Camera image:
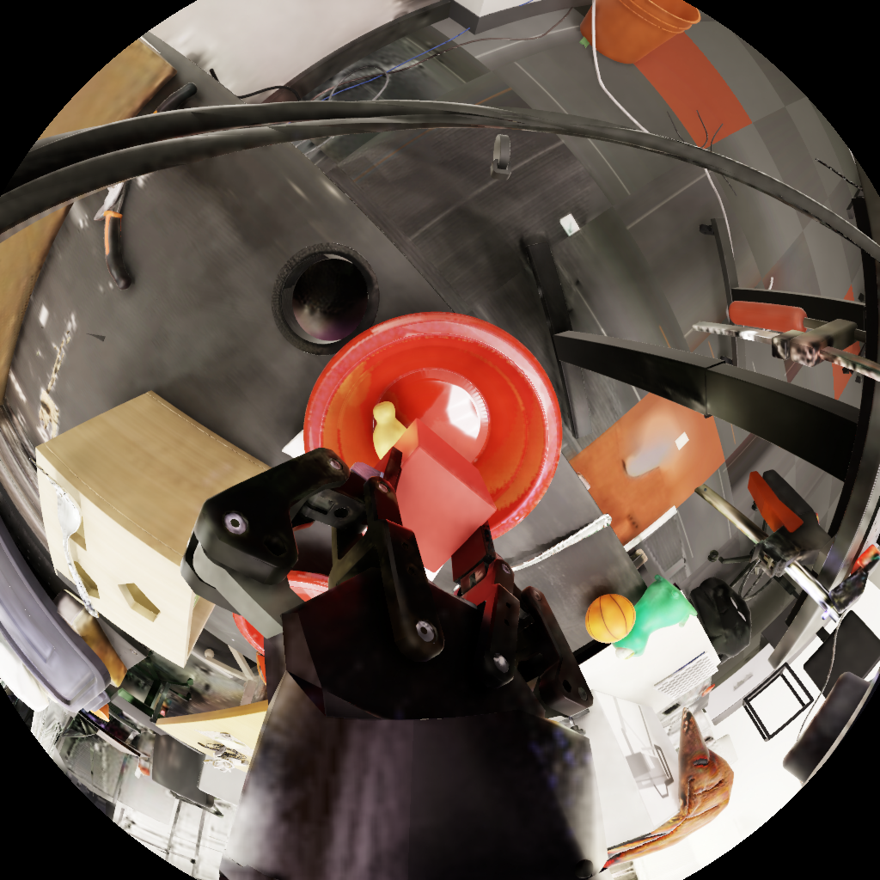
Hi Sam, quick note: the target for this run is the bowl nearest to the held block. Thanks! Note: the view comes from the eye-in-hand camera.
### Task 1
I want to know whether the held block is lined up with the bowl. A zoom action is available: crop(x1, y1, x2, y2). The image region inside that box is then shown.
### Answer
crop(320, 240, 720, 640)
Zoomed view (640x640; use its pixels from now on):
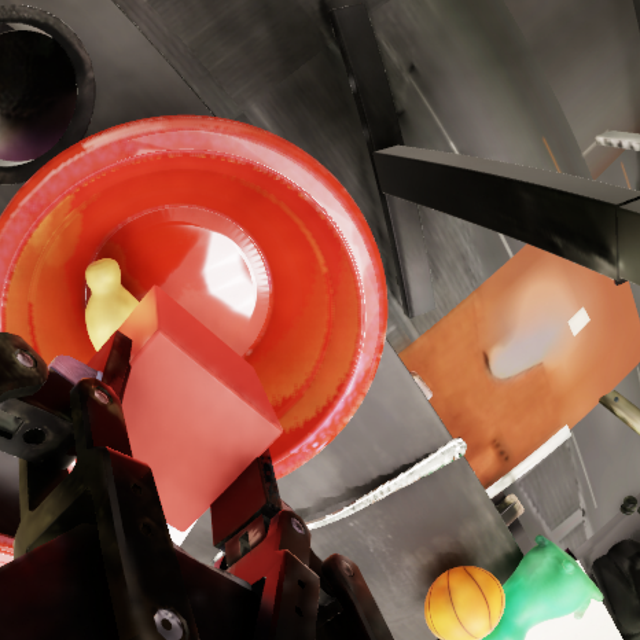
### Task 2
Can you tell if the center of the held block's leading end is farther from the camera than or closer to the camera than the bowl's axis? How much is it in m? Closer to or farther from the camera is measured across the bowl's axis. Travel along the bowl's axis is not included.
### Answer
0.000 m
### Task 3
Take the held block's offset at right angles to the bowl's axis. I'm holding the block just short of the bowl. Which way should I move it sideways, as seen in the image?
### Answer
Right.
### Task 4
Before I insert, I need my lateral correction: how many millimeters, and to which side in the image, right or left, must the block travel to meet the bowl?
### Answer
9 mm, right
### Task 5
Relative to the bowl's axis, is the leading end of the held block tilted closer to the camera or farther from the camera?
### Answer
farther
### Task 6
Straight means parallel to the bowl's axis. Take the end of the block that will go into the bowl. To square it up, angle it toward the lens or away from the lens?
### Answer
Toward the lens
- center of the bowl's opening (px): (183, 342)
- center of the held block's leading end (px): (165, 374)
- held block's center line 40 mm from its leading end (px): (167, 430)
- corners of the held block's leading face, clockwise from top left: (155, 283), (258, 370), (173, 454), (71, 377)
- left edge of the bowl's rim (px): (6, 360)
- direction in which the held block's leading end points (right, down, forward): [-0.07, -0.32, 0.95]
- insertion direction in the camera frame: [-0.07, -0.36, 0.93]
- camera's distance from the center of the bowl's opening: 22.4 cm
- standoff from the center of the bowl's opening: 0.026 m
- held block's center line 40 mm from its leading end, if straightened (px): (169, 435)
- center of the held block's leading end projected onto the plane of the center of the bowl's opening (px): (163, 345)
